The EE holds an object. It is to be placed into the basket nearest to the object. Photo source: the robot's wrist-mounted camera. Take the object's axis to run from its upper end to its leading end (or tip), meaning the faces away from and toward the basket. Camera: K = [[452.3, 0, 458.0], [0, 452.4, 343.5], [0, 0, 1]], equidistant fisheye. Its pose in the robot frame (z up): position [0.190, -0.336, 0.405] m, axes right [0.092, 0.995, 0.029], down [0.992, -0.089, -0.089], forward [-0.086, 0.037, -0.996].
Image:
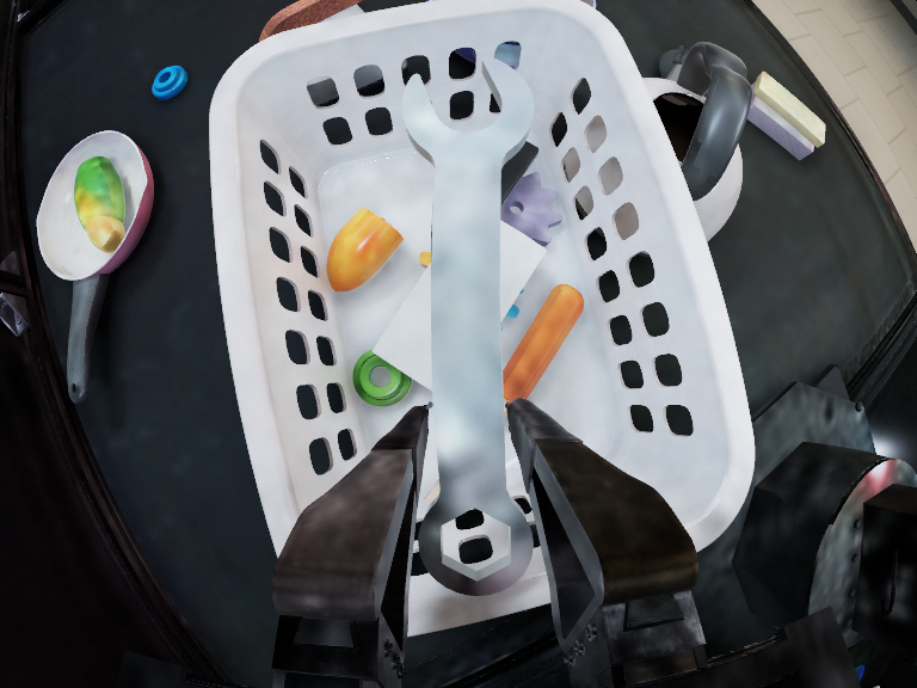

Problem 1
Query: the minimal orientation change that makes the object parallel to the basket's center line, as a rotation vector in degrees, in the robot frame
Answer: [-4, -3, 0]

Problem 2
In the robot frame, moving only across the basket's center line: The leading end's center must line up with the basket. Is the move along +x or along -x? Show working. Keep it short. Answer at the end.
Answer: Move right ≈ -0.4 mm, along [0.09, 1.00, 0.00]
Move down in the image ≈ -24.7 mm, along [1.00, -0.09, 0.00]
x: -0.4 × 0.09 + -24.7 × 1.0 = -24.7 mm
Final answer: -x

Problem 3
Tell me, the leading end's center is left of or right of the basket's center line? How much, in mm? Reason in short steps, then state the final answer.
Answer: Leading end at (479, 316), basket at (473, 258)
Gap along the axis ≈ 19.0 mm
Pushed straight in, it lands at (475, 323)
Its miss has a component of 1.0 px right
Scale that way ≈ 2.71 px/mm
Offset = 1.0 / 2.71 = 0.4 mm
Final answer: 0.4 mm right

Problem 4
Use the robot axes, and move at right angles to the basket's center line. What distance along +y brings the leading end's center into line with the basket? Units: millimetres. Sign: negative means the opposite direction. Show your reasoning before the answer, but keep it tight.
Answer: Move right ≈ -0.4 mm, along [0.09, 1.00, 0.00]
Move down in the image ≈ -24.7 mm, along [1.00, -0.09, 0.00]
y: -0.4 × 1.0 + -24.7 × -0.09 = 1.8 mm
Final answer: 1.8

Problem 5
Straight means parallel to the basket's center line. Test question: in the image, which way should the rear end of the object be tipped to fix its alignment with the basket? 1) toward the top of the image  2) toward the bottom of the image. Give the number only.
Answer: 1

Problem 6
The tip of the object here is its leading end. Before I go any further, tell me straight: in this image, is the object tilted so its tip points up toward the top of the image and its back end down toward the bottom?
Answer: Yes

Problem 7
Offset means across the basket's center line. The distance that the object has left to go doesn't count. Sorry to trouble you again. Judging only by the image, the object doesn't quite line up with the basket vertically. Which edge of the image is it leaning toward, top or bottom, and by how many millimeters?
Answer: Bottom, 24.7 mm

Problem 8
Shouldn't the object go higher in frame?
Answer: Yes

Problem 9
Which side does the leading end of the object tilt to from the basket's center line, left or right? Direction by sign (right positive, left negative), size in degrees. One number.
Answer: 4

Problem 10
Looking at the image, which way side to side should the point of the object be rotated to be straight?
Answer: Left

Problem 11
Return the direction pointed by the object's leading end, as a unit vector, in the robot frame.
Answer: [-0.06, 0.07, -1.00]
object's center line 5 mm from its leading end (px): (479, 314)
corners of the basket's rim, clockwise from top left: (236, 69), (579, 8), (734, 503), (331, 615)
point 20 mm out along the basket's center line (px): (477, 242)
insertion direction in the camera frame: [-0.03, 0.09, 1.00]
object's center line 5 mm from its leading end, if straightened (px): (480, 313)
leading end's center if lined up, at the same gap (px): (477, 242)
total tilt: 5°
